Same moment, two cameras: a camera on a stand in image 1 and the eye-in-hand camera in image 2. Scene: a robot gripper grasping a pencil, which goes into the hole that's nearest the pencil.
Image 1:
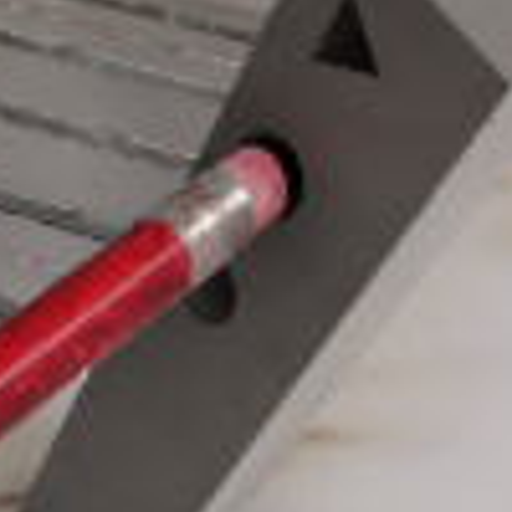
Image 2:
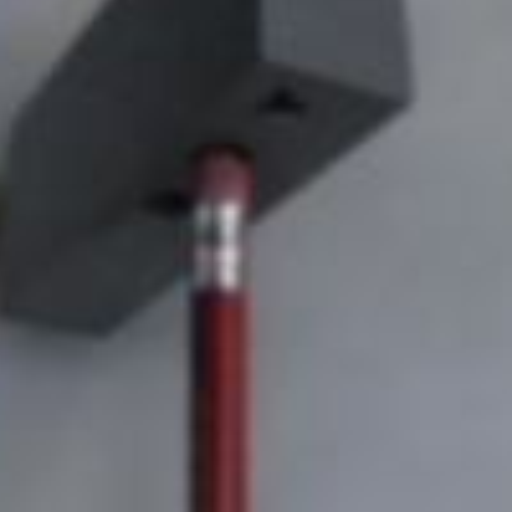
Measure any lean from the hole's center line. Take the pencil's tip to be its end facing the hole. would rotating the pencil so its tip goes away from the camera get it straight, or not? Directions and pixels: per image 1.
yes
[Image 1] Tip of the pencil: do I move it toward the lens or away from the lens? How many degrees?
Away from the lens, 2°
